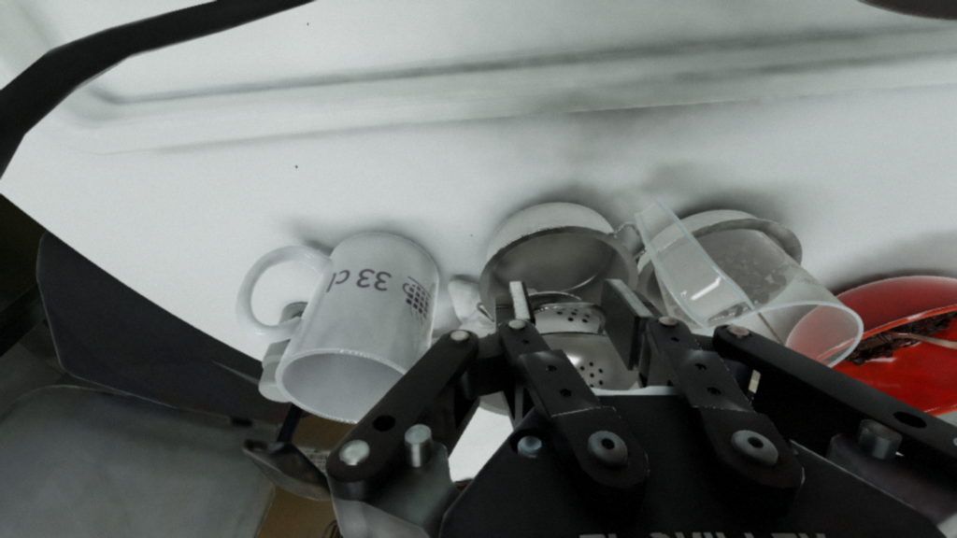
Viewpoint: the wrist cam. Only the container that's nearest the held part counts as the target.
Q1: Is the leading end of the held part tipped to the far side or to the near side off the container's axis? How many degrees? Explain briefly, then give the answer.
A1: Leading end at [543, 320]
10 mm back along its center line: [545, 334]
If it were straight, that would be at [545, 333]
The difference has a component of 1.0 px to the far side
At about 1.05 px/mm, that's 1.0 / 1.05 = 1.0 mm
Its rear end leans asin(1.0 / 10) = 6° that way, so its leading end points to the near side
Answer: 6° to the near side
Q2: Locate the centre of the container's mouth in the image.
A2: [556, 289]
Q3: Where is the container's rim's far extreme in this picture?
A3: [562, 332]
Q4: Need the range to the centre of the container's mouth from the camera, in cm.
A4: 24.9 cm
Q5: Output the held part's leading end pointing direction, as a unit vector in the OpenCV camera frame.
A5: [0.00, -0.75, 0.66]
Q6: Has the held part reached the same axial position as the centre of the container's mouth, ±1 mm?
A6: No
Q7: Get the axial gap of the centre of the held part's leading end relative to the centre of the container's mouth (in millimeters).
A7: 23.1
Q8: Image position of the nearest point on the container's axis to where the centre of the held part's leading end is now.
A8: [561, 317]
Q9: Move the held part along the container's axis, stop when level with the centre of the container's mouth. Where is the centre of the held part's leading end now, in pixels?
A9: [539, 292]
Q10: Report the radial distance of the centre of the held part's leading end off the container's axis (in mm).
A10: 11.0
